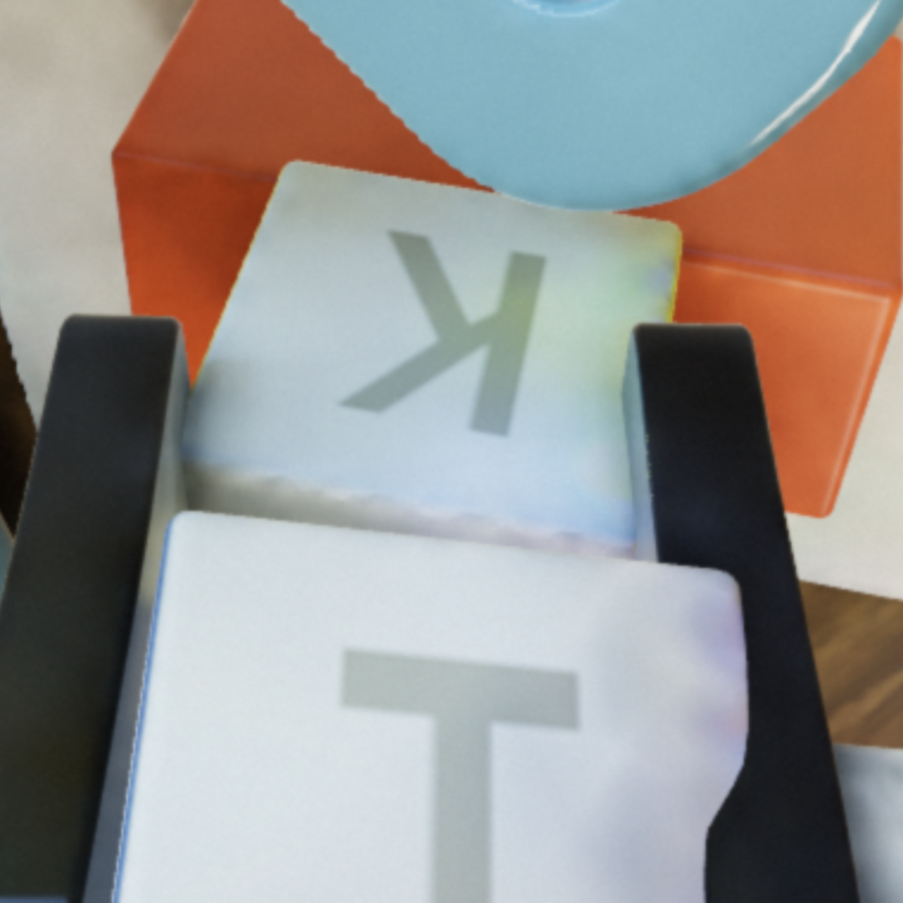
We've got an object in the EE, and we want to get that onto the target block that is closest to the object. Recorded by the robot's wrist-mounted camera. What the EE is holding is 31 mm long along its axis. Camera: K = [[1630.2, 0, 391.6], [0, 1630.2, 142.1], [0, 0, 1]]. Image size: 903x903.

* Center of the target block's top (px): [393, 636]
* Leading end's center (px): [408, 655]
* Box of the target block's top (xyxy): [158, 454, 644, 795]
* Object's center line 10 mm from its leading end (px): [403, 835]
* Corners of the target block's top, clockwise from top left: [158, 454], [644, 550], [597, 795], [193, 704]
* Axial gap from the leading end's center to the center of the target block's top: 7.6 mm
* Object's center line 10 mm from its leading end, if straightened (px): [367, 821]
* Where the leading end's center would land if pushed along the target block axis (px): [436, 544]

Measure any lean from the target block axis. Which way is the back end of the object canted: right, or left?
It's canted right.

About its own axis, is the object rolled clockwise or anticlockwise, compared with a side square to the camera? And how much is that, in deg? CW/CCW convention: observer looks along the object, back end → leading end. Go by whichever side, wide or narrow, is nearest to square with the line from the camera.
9.9° clockwise

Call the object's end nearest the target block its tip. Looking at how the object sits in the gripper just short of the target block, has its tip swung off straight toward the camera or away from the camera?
Its tip has swung 5.4° toward the camera.

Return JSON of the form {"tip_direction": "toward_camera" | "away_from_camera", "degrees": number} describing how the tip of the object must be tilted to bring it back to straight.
{"tip_direction": "away_from_camera", "degrees": 5.4}

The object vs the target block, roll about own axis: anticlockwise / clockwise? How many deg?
10.5° clockwise

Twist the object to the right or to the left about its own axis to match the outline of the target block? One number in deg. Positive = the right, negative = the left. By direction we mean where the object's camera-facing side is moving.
-10.5

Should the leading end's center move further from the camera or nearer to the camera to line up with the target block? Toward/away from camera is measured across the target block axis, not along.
Further

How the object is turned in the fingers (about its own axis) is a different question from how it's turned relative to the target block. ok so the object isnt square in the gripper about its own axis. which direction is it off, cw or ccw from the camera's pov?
cw

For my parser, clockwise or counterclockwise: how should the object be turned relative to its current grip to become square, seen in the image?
counterclockwise
